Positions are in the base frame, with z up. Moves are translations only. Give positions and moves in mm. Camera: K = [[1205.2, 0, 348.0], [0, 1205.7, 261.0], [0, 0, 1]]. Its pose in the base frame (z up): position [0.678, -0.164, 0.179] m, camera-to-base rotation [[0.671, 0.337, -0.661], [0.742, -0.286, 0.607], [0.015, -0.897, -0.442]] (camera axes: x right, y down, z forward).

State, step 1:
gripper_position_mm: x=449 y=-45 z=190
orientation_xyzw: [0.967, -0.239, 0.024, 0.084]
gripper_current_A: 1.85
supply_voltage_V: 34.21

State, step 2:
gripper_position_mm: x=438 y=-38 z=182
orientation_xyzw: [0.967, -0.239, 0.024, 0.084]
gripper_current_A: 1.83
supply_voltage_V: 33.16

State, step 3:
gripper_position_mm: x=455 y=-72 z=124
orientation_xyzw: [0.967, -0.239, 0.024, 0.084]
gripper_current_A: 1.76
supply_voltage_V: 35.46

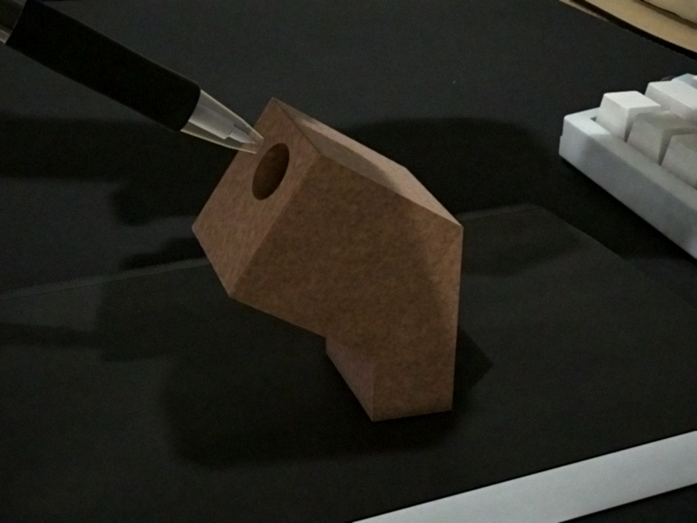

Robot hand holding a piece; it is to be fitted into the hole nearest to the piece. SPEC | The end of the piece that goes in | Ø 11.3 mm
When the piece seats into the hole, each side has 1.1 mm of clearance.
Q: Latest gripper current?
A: 1.76 A
